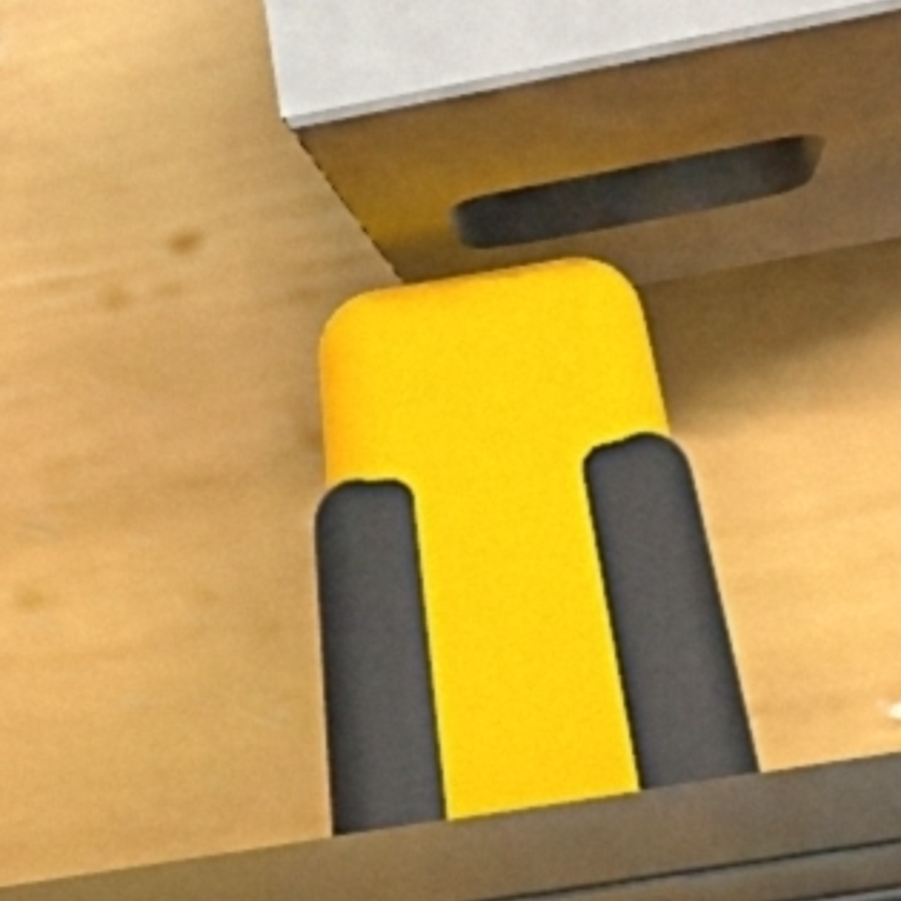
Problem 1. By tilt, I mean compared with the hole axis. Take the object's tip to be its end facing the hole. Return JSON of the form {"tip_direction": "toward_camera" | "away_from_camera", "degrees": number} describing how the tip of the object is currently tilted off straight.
{"tip_direction": "away_from_camera", "degrees": 22}
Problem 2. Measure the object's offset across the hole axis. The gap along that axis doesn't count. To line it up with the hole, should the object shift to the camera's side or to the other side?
the camera's side
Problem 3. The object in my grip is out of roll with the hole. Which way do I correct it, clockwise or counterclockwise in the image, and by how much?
Counterclockwise, by 2°.
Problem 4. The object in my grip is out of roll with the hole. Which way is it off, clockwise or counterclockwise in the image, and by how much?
Clockwise, by 2°.
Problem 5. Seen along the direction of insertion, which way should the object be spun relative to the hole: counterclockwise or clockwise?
It should be spun counterclockwise.
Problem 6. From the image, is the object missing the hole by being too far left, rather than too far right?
Yes
